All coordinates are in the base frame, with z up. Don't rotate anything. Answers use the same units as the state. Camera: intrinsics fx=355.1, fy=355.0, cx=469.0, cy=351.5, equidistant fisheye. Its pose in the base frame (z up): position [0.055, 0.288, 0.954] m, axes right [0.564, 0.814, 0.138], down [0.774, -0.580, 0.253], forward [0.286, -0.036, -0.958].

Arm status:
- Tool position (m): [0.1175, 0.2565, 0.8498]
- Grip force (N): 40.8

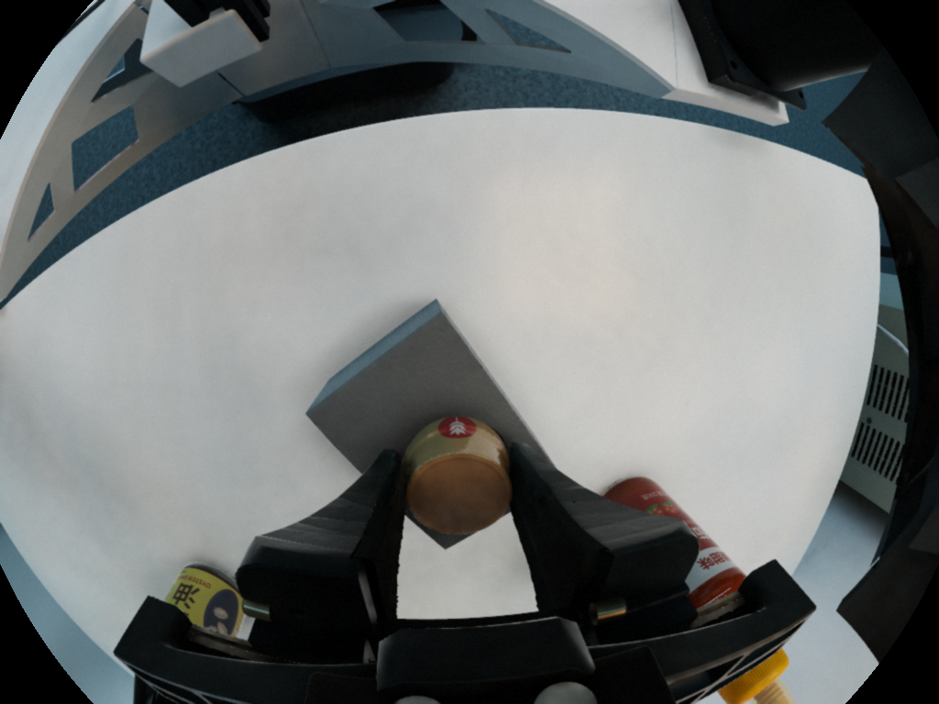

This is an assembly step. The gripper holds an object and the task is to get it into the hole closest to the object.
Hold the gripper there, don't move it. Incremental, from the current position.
[0.0000, 0.0000, 0.0000]

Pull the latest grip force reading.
40.8 N
